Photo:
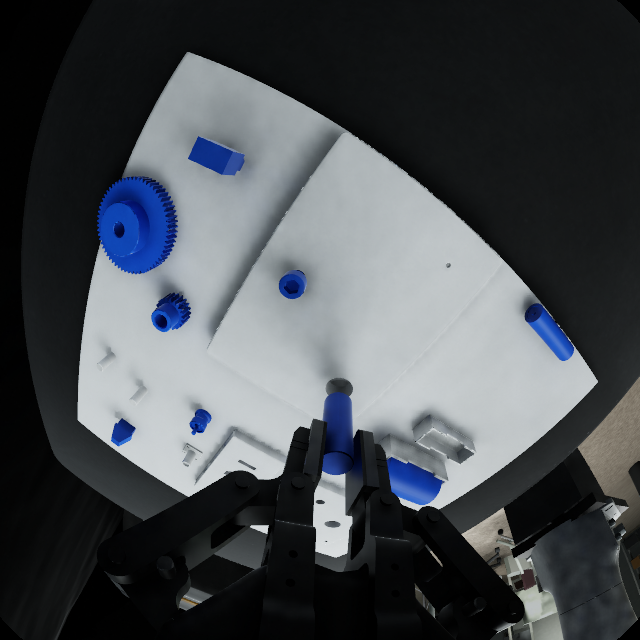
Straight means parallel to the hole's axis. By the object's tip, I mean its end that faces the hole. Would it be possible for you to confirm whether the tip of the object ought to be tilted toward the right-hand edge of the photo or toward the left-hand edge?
It ought to be tilted toward the right-hand edge.
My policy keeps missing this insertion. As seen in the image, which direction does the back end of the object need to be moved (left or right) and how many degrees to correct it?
Left, 2 degrees
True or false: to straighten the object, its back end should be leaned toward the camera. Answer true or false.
false
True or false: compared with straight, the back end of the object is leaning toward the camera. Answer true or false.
true
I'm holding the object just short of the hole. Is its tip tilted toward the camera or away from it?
Away from the camera.
